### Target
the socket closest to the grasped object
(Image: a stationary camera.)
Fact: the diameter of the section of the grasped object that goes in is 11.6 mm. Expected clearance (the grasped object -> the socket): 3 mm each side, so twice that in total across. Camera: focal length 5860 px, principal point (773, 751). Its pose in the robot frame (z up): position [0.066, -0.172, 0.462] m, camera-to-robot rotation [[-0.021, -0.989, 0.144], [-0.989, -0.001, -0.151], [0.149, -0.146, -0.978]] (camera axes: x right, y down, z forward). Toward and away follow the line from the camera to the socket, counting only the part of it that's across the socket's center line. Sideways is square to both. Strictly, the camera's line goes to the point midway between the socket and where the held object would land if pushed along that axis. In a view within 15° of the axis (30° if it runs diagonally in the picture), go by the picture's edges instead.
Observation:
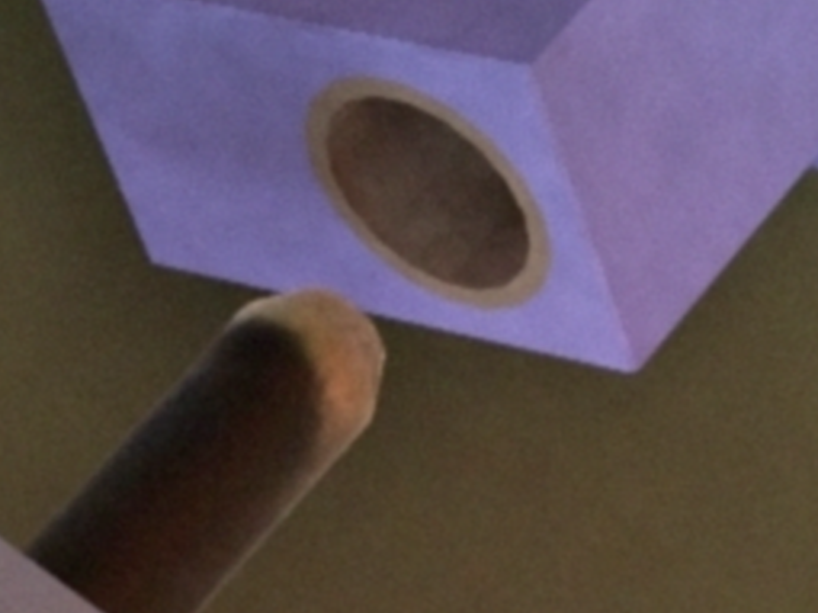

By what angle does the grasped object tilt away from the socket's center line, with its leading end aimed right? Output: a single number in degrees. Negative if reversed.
1
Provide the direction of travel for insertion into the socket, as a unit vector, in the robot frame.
[0.73, -0.59, -0.33]
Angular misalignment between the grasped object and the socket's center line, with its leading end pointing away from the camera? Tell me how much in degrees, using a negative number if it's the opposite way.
0
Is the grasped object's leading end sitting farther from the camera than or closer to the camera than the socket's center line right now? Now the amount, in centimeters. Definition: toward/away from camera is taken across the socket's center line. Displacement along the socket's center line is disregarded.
Closer, 0.53 cm
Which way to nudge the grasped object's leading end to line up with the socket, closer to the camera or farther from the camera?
Farther
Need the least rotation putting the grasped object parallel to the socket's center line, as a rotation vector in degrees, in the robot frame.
[0, -1, 1]
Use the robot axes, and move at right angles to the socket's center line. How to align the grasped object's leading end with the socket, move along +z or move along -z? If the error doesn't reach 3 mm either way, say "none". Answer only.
-z
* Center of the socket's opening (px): (427, 194)
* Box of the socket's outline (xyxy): [326, 97, 529, 289]
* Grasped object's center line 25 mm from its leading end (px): (124, 565)
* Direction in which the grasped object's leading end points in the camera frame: [0.53, -0.66, 0.53]
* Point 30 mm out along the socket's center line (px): (183, 469)
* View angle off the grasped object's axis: 58 degrees
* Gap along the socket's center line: 1.67 cm
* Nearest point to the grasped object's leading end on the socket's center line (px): (294, 344)
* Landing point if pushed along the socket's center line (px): (471, 178)
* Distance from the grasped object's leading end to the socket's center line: 0.55 cm
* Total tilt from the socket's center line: 1 degree
